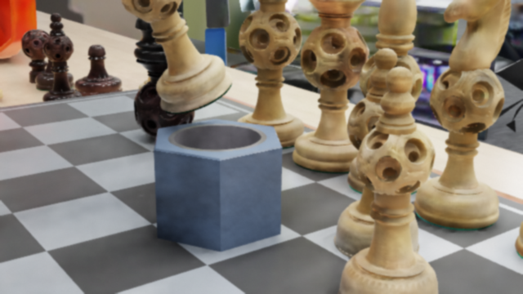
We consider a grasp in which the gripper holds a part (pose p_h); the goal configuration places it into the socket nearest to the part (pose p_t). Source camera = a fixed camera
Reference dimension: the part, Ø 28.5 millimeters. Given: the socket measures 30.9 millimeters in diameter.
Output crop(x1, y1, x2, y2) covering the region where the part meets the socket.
crop(100, 0, 340, 240)
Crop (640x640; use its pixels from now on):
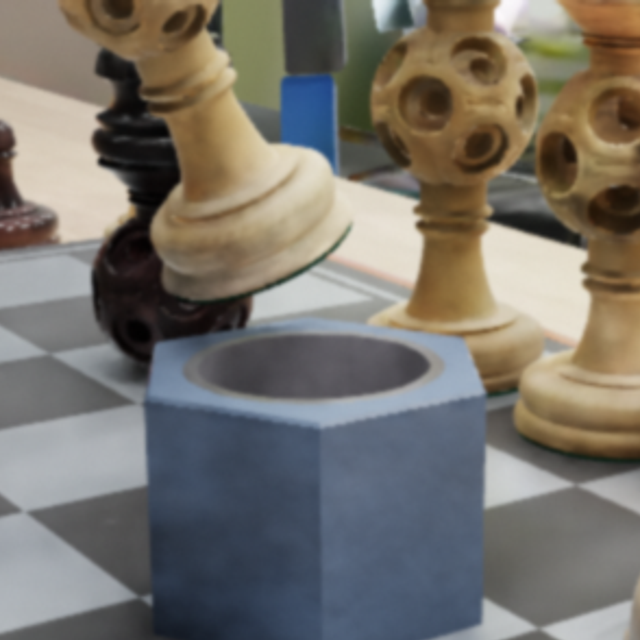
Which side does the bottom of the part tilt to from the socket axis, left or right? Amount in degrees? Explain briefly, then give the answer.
Bottom at (260, 249)
30 mm back along its center line: (177, 56)
If it were straight, that would be at (255, 33)
The difference has a component of 77.5 px left
At about 7.51 px/mm, that's 77.5 / 7.51 = 10.3 mm
Its rear end leans asin(10.3 / 30) = 20° that way, so its bottom points right
=> right, 20 deg
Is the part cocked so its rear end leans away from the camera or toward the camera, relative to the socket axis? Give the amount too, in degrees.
toward, 12 deg
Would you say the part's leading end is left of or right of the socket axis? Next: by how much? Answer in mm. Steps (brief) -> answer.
Bottom at (260, 249), socket at (313, 364)
Gap along the axis ≈ 12.2 mm
Pushed straight in, it lands at (261, 333)
Its miss has a component of 51.1 px left
Scale that way ≈ 7.25 px/mm
Offset = 51.1 / 7.25 = 7.0 mm
=> left, 7.0 mm
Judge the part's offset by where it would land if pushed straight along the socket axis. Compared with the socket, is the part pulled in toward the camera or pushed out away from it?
Pushed out
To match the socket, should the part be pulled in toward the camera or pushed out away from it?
Pulled in
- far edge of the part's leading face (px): (254, 210)
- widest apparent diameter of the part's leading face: 205 px
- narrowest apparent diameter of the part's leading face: 79 px
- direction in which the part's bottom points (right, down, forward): [0.32, 0.81, 0.49]
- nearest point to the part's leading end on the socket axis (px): (312, 276)
